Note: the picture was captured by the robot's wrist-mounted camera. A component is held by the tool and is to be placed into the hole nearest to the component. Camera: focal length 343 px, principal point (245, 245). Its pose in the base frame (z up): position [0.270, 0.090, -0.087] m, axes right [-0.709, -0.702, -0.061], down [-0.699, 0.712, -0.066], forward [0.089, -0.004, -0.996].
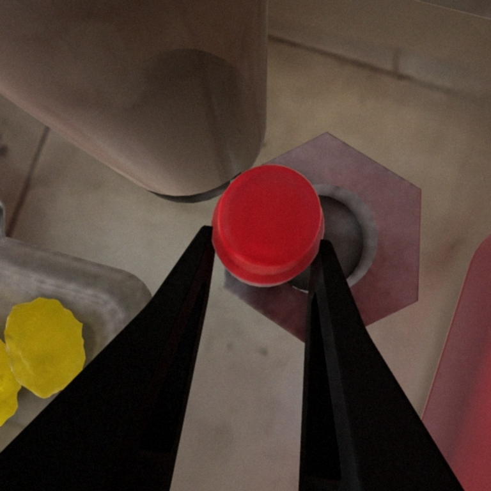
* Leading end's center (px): (265, 236)
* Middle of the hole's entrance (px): (321, 238)
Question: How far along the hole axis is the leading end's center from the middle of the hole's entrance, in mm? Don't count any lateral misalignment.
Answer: Unclear from nearly end-on: roughly 7 to 21 mm. A side view would help.
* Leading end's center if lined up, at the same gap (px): (326, 236)
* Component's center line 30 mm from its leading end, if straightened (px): (264, 225)
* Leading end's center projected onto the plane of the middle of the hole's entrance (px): (265, 238)
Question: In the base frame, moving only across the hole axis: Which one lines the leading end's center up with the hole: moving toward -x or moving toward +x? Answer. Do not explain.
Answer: -x
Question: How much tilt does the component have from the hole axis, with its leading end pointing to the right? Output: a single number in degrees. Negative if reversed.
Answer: -2
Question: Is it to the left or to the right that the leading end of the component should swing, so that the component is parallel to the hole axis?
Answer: Right
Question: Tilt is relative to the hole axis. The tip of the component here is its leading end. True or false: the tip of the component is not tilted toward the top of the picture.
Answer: True
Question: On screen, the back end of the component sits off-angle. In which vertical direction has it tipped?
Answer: Up
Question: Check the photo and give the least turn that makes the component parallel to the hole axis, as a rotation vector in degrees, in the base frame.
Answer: [-5, -3, 0]
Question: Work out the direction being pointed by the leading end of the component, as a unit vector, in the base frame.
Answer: [-0.05, 0.10, -0.99]
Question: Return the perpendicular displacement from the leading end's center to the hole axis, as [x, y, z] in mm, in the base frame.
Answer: [-14.9, -14.3, 0.0]
